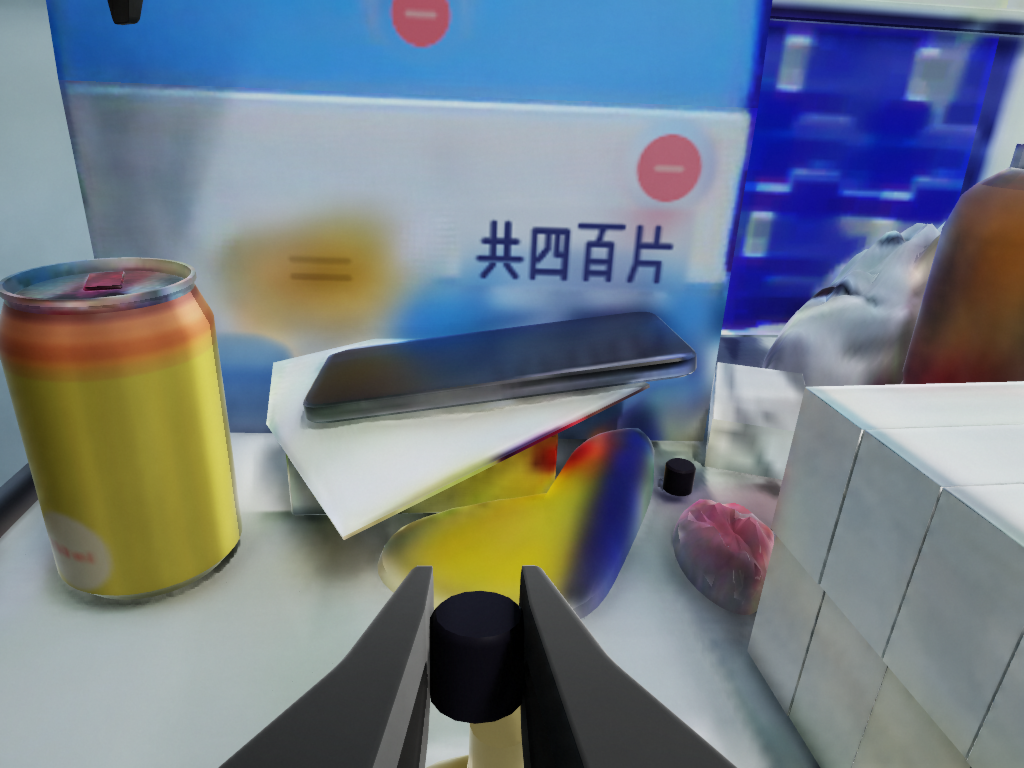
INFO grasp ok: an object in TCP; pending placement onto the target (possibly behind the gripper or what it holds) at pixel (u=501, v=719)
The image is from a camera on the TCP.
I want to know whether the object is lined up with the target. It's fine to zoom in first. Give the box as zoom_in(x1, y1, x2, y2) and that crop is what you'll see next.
zoom_in(330, 538, 560, 768)
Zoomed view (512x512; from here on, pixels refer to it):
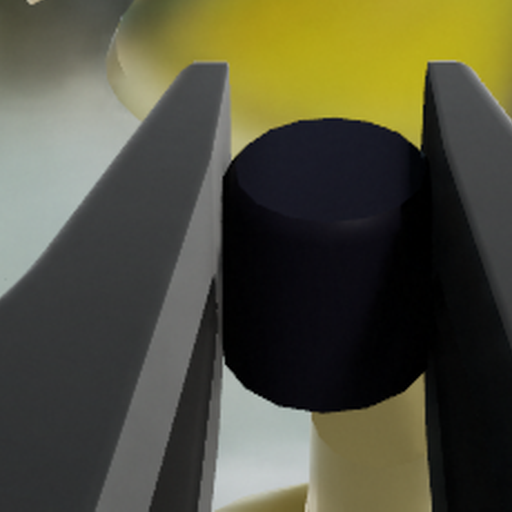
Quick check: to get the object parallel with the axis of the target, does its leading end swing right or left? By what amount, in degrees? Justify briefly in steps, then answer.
Leading end at (328, 344)
10 mm back along its center line: (330, 218)
If it were straight, that would be at (330, 235)
The difference has a component of 1.6 px left
At about 14.5 px/mm, that's 1.6 / 14.5 = 0.1 mm
Its tail end leans asin(0.1 / 10) = 1° that way, so its leading end points right
Answer: 1° left
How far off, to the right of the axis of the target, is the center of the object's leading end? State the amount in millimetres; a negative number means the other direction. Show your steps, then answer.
Leading end at (328, 344), target at (381, 404)
Gap along the axis ≈ 16.3 mm
Pushed straight on, it lands at (324, 505)
Its miss has a component of 53.7 px left
Scale that way ≈ 12.84 px/mm
Offset = 53.7 / 12.84 = 4.2 mm
Answer: -4.2
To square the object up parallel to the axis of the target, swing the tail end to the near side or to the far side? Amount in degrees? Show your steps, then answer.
If it were straight, the object would be seen about 43° from end-on
It's seen about 53° from end-on
Its tail end leans 53 - 43 = 10° to the far side, so its leading end points to the near side
Answer: 10° to the near side
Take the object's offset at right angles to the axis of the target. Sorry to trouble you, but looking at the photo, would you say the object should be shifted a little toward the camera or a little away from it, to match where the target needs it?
away
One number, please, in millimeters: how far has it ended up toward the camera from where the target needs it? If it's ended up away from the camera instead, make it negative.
+9.1 mm
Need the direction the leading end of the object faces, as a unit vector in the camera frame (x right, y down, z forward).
[-0.03, 0.98, 0.22]
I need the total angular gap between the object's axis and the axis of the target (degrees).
10
